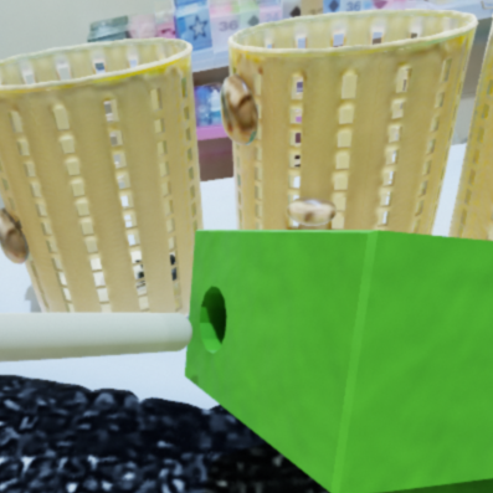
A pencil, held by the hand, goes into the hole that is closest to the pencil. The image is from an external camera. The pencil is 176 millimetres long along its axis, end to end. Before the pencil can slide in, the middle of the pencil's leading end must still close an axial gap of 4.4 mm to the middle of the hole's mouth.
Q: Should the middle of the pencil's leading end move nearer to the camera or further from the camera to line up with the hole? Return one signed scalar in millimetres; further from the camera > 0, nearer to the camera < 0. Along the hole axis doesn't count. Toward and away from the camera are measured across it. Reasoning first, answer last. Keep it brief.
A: Leading end at (185, 331), hole at (212, 319)
Gap along the axis ≈ 4.4 mm
Pushed straight in, it lands at (206, 331)
Its miss has a component of 5.9 px further from the camera
Scale that way ≈ 2.01 px/mm
Offset = 5.9 / 2.01 = 2.9 mm
So: -2.9
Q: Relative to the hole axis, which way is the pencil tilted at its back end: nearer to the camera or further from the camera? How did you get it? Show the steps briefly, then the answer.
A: If it were straight, the pencil would be seen about 70° from end-on
It's seen about 57° from end-on
Its back end leans 70 - 57 = 13° nearer to the camera, so its leading end points further from the camera
So: nearer
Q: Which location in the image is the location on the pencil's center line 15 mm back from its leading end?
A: (114, 333)
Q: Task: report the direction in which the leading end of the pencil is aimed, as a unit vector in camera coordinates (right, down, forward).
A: [0.84, -0.04, 0.54]
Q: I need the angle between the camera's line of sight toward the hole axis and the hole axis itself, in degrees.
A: 67°
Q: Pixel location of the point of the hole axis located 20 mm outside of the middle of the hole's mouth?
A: (109, 318)
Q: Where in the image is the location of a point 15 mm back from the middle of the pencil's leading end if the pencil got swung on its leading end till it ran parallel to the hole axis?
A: (108, 331)
